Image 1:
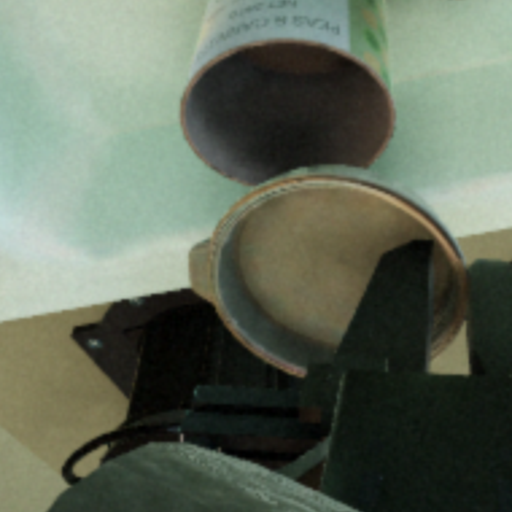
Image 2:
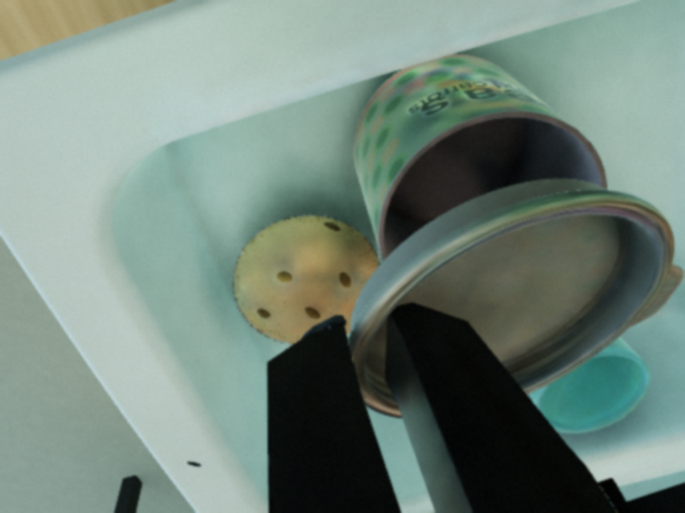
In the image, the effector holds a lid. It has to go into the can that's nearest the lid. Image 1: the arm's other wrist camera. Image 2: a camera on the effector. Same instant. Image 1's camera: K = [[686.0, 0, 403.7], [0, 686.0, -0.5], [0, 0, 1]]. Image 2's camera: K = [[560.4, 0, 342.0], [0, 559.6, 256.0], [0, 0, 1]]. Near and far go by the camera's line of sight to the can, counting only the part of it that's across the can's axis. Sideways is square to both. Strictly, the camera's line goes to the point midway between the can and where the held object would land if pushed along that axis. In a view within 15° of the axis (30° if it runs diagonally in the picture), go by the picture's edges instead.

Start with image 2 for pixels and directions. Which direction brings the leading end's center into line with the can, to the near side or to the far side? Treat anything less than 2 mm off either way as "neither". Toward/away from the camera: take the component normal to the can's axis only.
far side
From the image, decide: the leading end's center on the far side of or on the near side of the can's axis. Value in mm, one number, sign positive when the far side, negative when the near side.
-15.2
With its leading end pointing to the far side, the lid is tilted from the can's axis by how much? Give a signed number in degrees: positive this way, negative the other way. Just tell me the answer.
-17
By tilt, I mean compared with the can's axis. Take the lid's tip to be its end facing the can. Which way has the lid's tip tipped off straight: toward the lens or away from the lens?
Toward the lens, by 17°.
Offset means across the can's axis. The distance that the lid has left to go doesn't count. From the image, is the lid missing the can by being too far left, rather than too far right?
Yes
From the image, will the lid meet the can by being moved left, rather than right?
No
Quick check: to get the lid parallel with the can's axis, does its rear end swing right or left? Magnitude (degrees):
left, 1°
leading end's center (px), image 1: (342, 261)
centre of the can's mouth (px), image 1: (289, 122)
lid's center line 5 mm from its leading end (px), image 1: (338, 275)
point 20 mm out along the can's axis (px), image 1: (285, 175)
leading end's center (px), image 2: (490, 294)
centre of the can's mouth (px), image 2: (492, 224)
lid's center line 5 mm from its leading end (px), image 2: (501, 313)
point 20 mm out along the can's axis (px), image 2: (519, 265)
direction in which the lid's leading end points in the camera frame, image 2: [-0.27, -0.71, 0.65]
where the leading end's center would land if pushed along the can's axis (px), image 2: (439, 199)
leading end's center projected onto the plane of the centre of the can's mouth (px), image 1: (341, 141)
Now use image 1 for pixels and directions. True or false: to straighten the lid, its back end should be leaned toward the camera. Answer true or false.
false
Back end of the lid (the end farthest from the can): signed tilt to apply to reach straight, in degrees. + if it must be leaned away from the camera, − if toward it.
14°
